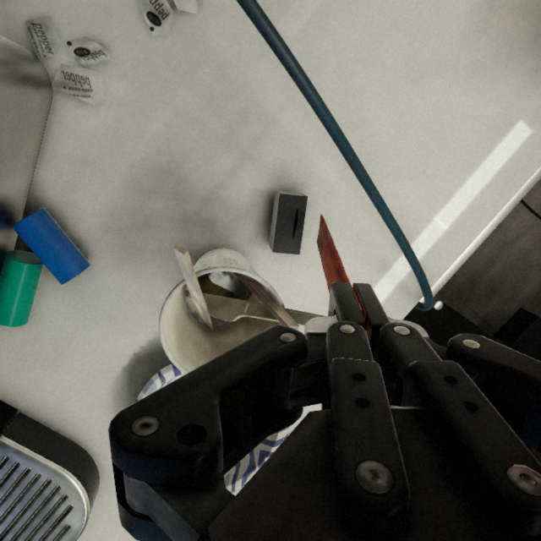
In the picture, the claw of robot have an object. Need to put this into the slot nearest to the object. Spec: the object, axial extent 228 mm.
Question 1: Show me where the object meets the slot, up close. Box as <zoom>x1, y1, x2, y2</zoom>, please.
<zoom>280, 190, 380, 290</zoom>
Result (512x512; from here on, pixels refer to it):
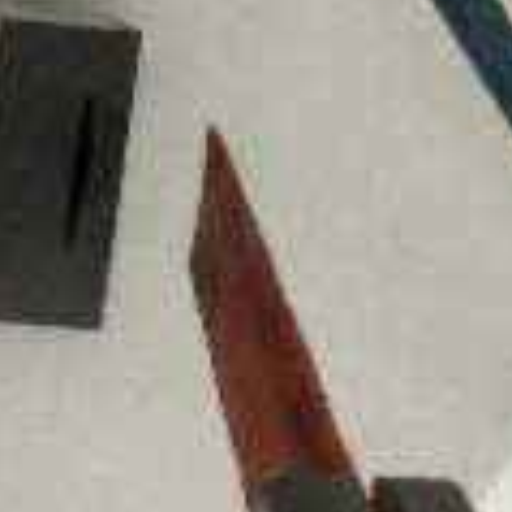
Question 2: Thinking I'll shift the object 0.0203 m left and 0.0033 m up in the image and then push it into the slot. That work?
No. Swing the object's back end 10 degrees right, pivoting on its leading end. Then make that move, and guide it straight in.
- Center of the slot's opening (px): x=80, y=175
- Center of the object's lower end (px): x=200, y=194
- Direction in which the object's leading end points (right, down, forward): [0.06, -0.27, 0.96]
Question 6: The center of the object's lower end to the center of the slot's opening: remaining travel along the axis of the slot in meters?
Unclear from nearly end-on: roughly 0.0000 to 0.0350 m. A side view would settle it.
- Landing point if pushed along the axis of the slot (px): x=196, y=191
